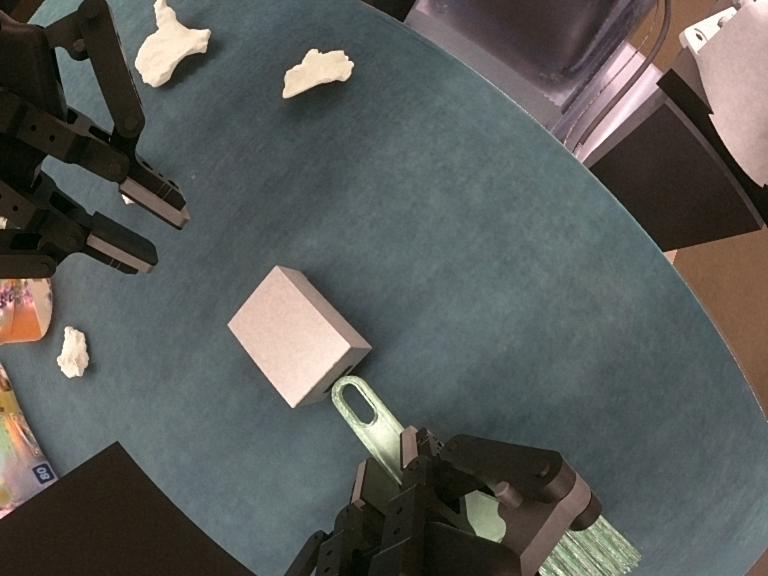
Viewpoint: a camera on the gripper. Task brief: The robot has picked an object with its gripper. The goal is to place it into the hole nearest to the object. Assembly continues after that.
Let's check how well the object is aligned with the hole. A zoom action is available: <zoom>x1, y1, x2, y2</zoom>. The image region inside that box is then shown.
<zoom>290, 350, 440, 500</zoom>
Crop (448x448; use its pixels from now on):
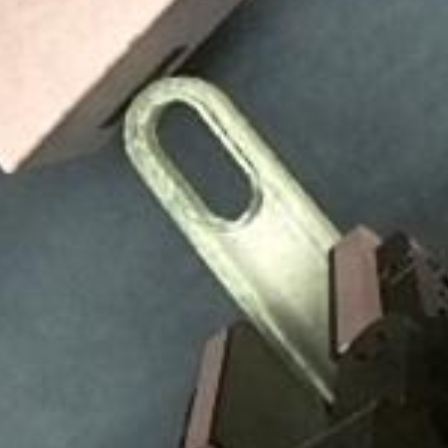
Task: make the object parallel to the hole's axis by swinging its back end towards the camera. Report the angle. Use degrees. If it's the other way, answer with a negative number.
-1
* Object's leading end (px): (148,89)
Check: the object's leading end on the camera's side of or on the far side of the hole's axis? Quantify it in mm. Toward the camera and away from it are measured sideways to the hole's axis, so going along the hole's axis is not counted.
Unclear from this view: somewhere between 5.0 mm to the camera's side and 6.0 mm to the far side. A closer look or another angle would help.
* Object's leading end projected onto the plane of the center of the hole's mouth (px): (143,83)
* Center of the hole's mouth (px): (143,88)
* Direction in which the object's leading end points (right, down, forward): [-0.62, -0.71, 0.34]
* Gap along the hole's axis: 1.4 mm
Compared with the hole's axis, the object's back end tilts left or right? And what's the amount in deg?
6° left
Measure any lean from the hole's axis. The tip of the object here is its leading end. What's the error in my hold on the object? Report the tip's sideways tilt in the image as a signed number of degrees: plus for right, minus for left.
6°
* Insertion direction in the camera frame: [-0.69, -0.65, 0.31]
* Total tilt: 6°
